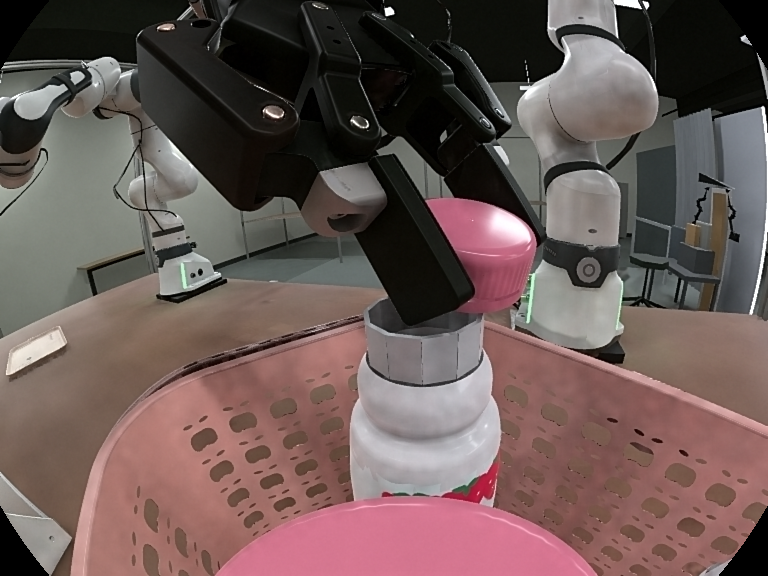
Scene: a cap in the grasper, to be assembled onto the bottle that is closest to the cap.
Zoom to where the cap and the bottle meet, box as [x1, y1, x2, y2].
[290, 130, 600, 440]
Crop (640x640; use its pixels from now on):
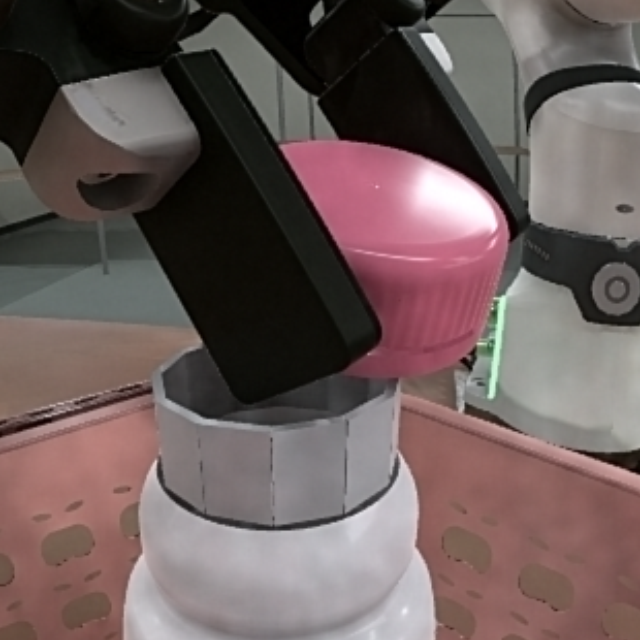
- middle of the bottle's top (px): (275, 370)
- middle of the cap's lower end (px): (353, 287)
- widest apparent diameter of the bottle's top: 249 px
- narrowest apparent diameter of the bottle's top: 100 px
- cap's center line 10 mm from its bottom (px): (363, 227)
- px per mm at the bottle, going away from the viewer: 2.9
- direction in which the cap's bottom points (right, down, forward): [-0.02, 0.80, 0.60]
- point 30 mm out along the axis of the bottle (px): (266, 146)
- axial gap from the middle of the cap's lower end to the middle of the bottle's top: 0.009 m
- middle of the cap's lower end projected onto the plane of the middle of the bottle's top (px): (352, 342)
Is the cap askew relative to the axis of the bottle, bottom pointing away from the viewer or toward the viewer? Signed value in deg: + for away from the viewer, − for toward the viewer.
17
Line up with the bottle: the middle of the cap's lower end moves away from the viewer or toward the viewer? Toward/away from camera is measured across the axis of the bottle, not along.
toward
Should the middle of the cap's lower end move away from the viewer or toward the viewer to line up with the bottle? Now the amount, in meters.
0.011 m toward
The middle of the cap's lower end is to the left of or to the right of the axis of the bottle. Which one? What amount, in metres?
0.011 m right
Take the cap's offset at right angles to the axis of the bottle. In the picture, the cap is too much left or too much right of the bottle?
Too much right
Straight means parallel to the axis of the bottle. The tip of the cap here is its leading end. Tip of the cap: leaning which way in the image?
Left
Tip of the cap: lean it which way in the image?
Right
